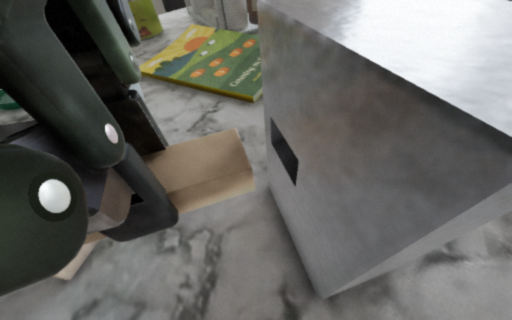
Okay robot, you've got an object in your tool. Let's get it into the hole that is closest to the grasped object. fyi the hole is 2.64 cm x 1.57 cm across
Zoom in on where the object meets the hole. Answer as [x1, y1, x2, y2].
[140, 70, 340, 270]
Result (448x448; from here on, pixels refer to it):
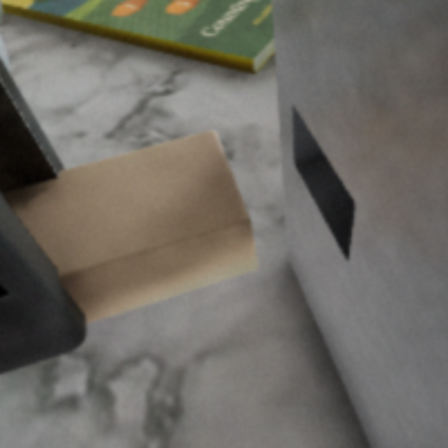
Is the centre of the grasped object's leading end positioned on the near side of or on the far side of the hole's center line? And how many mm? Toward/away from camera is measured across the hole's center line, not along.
far side, 6.4 mm
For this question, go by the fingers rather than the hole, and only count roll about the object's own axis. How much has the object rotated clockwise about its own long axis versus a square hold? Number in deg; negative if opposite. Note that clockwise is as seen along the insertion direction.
-2
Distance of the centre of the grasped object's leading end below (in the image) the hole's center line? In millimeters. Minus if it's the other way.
-1.4
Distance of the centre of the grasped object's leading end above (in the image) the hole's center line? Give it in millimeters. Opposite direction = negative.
1.4
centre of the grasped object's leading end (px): (237, 196)
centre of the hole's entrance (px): (319, 180)
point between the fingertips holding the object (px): (30, 278)
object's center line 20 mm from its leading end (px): (131, 227)
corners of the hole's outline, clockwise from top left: (291, 102), (355, 203), (348, 262), (294, 163)
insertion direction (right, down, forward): [0.95, -0.28, 0.14]
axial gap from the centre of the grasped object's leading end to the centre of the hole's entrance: 14.3 mm
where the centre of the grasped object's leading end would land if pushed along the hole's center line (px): (308, 175)
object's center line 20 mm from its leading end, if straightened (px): (131, 227)
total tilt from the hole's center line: 0°
